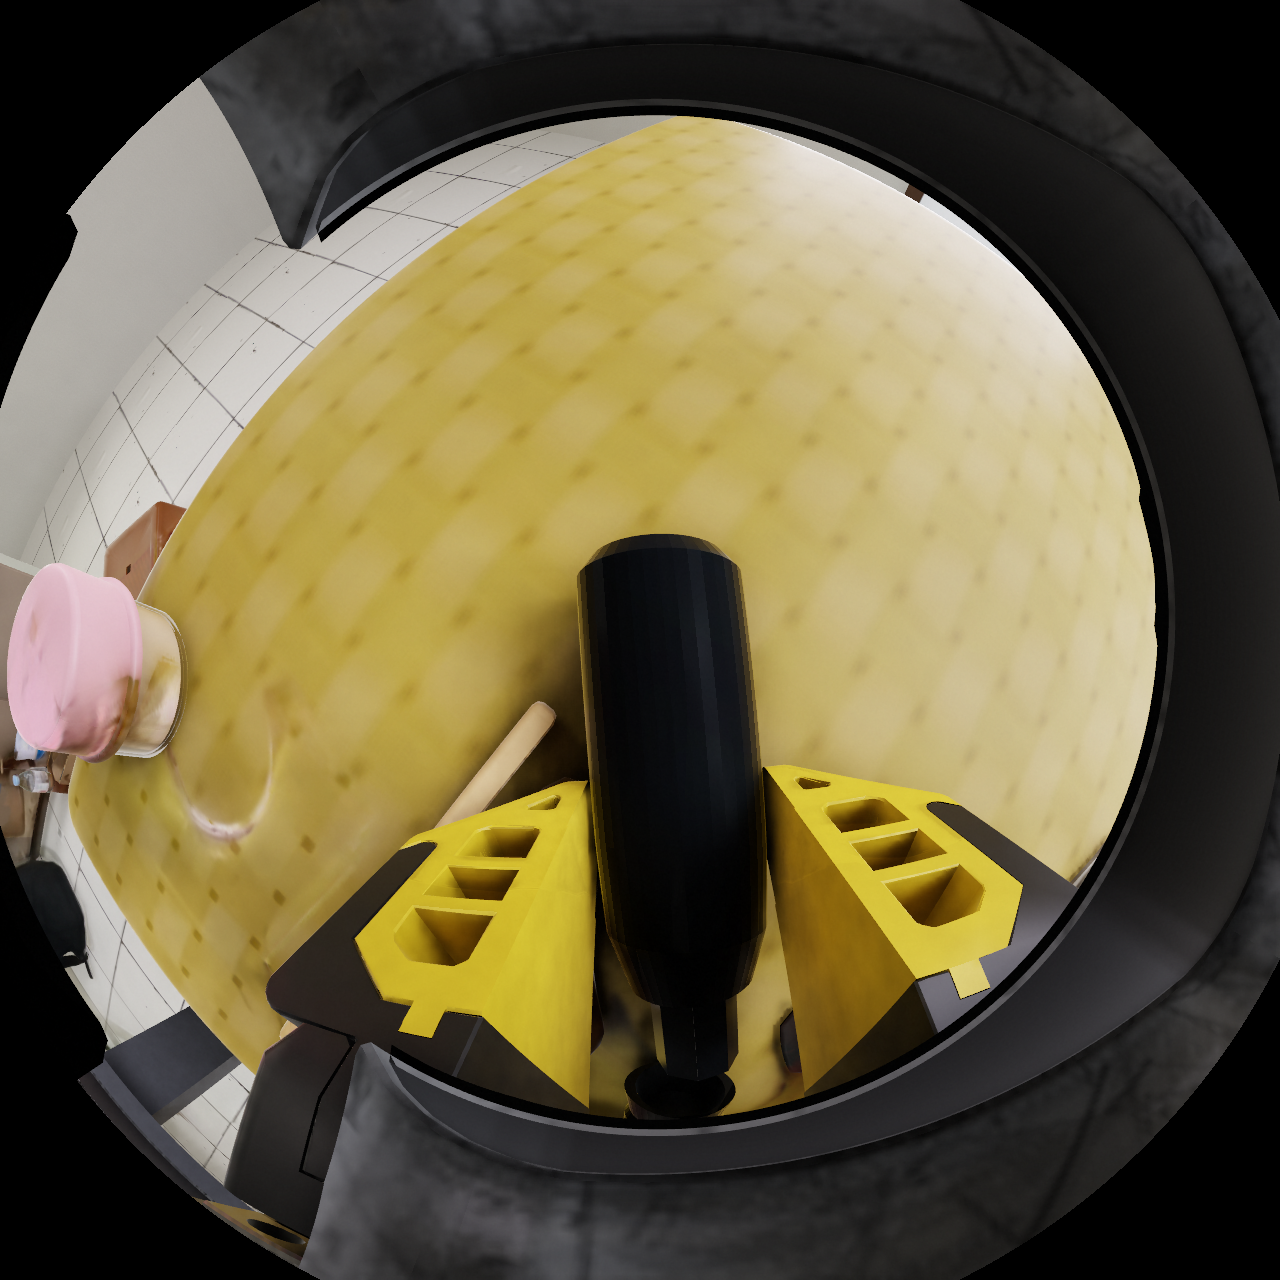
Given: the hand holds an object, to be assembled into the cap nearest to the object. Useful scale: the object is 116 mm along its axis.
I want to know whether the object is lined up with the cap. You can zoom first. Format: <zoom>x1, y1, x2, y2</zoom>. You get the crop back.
<zoom>500, 800, 920, 1220</zoom>
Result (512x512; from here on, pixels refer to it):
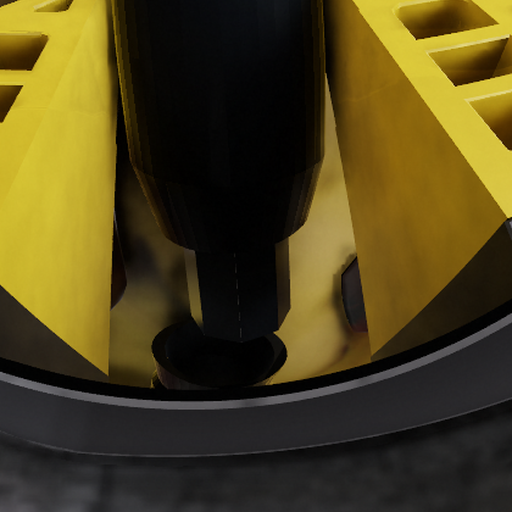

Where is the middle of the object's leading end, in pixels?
[241, 313]

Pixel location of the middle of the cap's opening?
[220, 351]

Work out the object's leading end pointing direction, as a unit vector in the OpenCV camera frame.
[0.08, 0.98, -0.16]

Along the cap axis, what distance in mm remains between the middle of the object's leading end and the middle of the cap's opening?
9.3 mm

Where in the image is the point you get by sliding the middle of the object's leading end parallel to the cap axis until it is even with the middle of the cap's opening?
[233, 345]

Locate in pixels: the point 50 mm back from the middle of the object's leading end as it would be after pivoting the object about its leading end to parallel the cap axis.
[281, 84]

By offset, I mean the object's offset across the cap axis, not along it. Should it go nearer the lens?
Yes

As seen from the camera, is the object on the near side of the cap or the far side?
far

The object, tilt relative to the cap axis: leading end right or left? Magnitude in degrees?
right, 11°

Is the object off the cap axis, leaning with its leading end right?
yes

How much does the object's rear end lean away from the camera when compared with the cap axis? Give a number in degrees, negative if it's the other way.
-3

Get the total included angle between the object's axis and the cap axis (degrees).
11°
